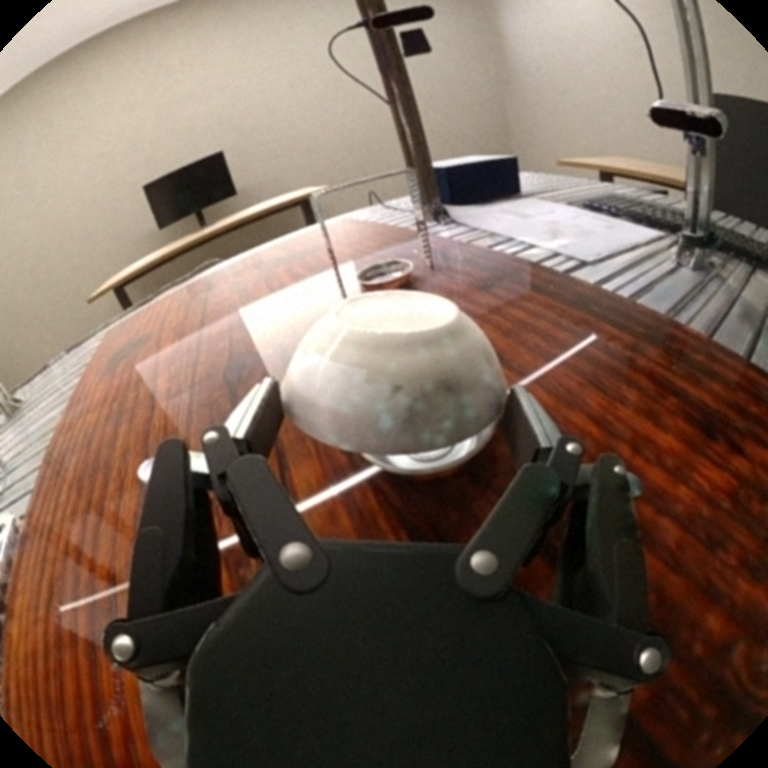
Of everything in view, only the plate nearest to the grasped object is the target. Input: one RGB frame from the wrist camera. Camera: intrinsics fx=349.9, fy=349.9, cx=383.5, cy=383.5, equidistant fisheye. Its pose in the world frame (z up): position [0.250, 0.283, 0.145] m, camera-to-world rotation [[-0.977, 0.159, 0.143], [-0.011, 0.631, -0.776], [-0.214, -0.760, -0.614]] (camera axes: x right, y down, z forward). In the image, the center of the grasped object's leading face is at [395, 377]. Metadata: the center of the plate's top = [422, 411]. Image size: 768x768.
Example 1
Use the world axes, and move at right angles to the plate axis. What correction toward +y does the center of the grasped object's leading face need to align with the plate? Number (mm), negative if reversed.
-6.9
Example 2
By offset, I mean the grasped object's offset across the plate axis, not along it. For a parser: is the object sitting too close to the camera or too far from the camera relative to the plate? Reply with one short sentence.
It is too close to the camera.
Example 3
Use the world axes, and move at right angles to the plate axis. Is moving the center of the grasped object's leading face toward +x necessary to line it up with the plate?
no
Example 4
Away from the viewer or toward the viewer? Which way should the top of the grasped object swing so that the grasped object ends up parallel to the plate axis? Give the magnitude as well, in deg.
toward, 7°
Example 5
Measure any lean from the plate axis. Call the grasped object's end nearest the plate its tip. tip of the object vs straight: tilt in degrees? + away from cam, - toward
-7°
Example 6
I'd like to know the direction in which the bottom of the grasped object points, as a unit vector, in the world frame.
[0.20, 0.13, -0.97]
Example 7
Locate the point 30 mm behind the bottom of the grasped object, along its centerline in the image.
[395, 313]
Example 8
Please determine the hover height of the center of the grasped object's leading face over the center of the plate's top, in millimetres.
29.3 mm
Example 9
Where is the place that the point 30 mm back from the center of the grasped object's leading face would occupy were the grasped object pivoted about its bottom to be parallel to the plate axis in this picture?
[380, 318]
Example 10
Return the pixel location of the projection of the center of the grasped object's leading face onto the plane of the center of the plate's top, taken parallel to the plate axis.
[406, 423]
